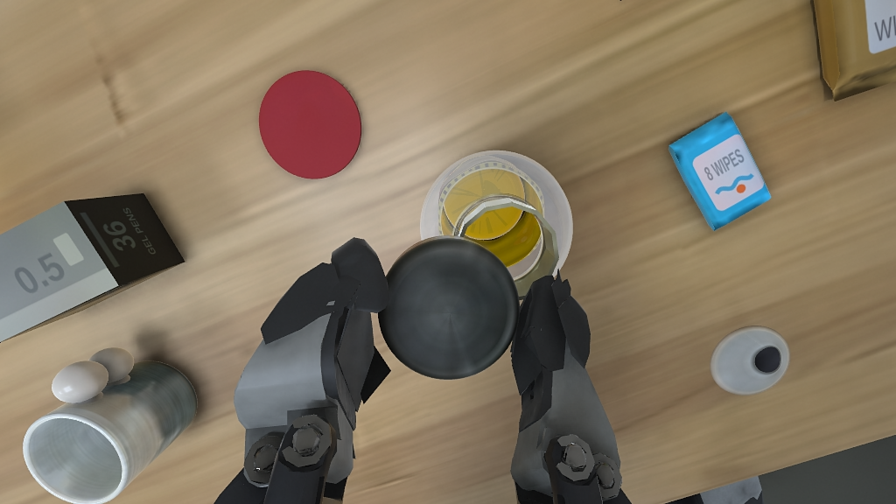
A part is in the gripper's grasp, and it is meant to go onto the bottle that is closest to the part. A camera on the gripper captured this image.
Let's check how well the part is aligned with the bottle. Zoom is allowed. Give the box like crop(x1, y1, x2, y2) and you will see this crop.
crop(300, 100, 610, 410)
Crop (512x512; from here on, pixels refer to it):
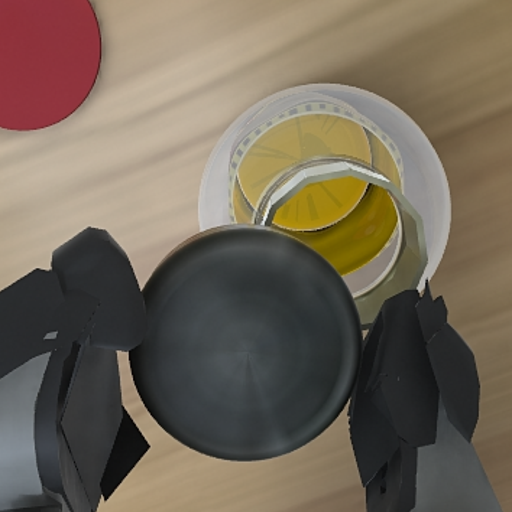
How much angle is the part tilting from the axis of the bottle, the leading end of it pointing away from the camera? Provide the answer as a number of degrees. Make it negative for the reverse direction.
8
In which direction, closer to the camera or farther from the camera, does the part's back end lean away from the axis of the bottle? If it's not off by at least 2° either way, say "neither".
closer
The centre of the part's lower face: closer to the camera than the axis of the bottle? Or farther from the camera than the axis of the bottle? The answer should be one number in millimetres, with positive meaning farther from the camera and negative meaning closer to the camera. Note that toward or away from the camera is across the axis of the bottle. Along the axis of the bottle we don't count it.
11
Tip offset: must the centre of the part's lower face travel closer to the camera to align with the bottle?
yes
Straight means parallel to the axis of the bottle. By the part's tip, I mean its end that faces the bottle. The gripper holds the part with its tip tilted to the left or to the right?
The tip is tilted to the left.
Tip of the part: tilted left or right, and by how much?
Left by 6°
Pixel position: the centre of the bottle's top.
(341, 254)
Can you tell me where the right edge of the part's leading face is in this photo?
(346, 317)
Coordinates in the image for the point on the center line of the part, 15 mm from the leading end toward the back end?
(246, 345)
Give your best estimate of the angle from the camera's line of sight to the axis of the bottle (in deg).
15°
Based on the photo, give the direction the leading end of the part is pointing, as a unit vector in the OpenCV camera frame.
[-0.05, -0.09, 1.00]
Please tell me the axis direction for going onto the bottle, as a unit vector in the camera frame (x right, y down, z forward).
[0.05, -0.23, 0.97]
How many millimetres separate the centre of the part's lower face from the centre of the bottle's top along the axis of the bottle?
Can't tell exactly when looking along the axis: about 7 to 22 mm. A look from the side would settle it.
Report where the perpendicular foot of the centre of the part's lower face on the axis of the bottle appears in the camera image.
(346, 267)
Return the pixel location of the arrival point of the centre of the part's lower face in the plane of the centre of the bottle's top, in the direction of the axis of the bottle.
(245, 310)
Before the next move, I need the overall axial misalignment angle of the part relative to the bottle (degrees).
10°
